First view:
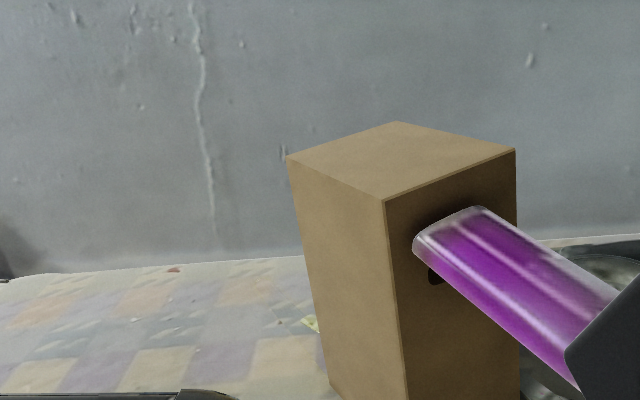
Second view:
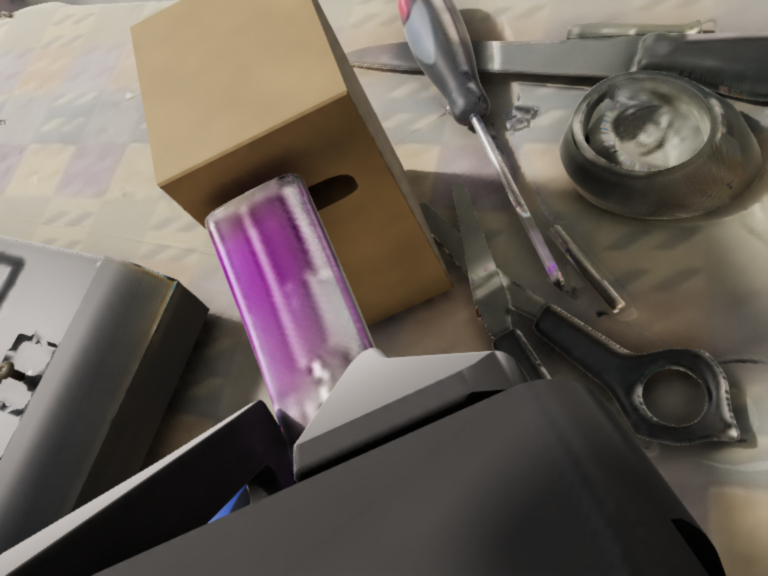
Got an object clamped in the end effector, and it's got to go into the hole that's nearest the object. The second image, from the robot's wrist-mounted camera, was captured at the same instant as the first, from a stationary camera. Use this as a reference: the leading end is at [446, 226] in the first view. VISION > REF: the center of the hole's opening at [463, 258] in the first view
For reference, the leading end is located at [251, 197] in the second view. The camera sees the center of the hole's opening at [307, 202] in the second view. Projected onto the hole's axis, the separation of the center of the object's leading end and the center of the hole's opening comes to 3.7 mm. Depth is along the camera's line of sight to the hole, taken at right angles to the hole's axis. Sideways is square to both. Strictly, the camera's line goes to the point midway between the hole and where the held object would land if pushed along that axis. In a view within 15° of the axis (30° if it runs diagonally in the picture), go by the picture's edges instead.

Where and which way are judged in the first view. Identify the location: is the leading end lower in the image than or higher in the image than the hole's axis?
Higher

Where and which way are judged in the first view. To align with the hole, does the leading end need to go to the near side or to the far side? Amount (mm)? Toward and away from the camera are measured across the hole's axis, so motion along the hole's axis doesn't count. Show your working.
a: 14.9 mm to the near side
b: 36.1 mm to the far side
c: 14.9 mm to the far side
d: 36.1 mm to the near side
The first view: leading end at [446, 226], hole at [463, 258]
The second view: leading end at [251, 197], hole at [307, 202]
Let g be the gap along the axis, d the offset away from the first view's camera, and s the offset downward in the first view
s ≈ -5.4 mm
In the first view it looks -6.9 mm out along the axis: 0.77 g + 0.64 d + 0.02 s = -6.9
In the second view it looks -11.0 mm across the axis (right is positive): 0.9 d - 0.44 s = -11.0
Solving: g = 3.5 mm, d = -14.9 mm
Answer: c

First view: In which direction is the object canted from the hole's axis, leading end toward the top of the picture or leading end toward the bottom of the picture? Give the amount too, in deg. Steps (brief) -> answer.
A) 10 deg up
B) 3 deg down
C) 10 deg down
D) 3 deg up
Leading end at [446, 226]
30 mm back along its center line: [548, 300]
If it were straight, that would be at [550, 273]
The difference has a component of 25.6 px toward the bottom of the picture
At about 4.97 px/mm, that's 25.6 / 4.97 = 5.2 mm
Its back end leans asin(5.2 / 30) = 10° that way, so its leading end points toward the top of the picture
Answer: A

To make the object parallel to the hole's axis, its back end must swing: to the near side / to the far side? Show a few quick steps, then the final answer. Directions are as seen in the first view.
If it were straight, the object would be seen about 47° from end-on
It's seen about 57° from end-on
Its back end leans 57 - 47 = 10° to the far side, so its leading end points to the near side
Answer: Near side
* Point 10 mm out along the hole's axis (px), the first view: [492, 272]
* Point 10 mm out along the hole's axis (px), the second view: [317, 235]
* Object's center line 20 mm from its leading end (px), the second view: [282, 279]
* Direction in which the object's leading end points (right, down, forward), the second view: [-0.38, -0.88, 0.29]
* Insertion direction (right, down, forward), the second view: [-0.29, -0.81, 0.51]
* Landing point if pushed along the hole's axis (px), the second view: [248, 184]
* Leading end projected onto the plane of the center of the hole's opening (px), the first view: [436, 222]

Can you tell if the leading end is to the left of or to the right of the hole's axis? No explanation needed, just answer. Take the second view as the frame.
Left

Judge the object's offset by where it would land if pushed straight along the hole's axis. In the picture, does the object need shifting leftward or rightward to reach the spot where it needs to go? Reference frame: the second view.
It needs shifting rightward.

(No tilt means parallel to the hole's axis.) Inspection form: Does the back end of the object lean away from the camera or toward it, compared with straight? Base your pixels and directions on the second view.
The back end leans 13° away from the camera.

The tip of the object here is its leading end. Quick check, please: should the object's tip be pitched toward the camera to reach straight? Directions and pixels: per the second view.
No
